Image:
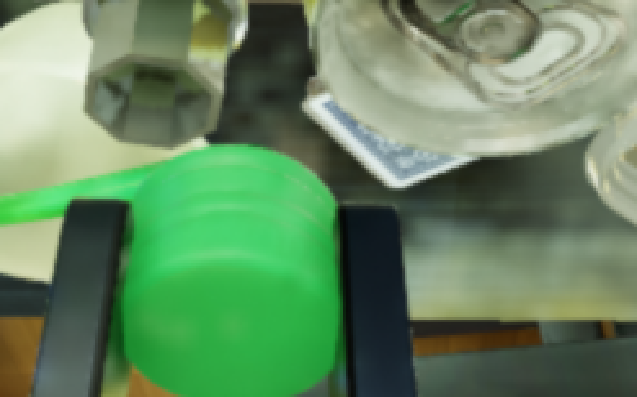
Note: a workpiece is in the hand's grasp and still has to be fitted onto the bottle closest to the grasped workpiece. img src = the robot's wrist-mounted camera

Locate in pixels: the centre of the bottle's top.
(151, 103)
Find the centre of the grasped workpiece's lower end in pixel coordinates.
(234, 213)
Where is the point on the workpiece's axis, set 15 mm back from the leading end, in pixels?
(230, 315)
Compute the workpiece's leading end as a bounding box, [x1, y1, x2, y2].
[132, 136, 337, 283]
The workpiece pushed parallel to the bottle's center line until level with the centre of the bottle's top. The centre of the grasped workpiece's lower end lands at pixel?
(240, 98)
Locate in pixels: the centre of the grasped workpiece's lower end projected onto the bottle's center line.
(136, 217)
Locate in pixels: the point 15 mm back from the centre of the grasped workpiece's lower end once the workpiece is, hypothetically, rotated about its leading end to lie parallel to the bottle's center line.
(229, 328)
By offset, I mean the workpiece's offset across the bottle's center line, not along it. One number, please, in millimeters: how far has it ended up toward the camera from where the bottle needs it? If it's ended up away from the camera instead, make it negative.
+3 mm
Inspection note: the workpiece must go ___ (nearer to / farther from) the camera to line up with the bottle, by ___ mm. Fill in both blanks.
Farther from, 3 mm
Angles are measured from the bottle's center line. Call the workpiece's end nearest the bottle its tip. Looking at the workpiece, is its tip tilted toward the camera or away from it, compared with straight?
away
